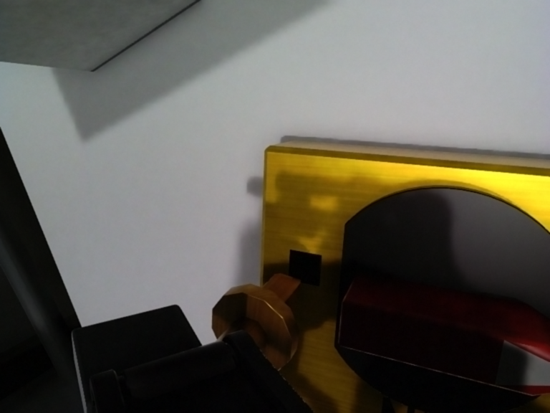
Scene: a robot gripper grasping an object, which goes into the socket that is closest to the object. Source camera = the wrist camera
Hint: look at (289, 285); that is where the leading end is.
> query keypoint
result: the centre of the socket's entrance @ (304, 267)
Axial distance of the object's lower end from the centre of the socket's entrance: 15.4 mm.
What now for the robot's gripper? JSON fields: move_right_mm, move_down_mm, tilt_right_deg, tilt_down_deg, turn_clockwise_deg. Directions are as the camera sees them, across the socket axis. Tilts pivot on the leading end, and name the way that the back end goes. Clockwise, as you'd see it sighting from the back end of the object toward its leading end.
{"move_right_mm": 0.2, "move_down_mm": -0.3, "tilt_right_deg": 3, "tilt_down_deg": -6, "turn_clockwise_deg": -6}

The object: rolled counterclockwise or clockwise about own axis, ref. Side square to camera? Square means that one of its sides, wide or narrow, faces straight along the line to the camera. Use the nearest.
Counterclockwise
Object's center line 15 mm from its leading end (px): (269, 310)
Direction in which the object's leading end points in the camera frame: [0.42, -0.31, 0.85]
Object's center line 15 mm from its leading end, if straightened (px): (271, 306)
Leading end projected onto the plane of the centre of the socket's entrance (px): (304, 268)
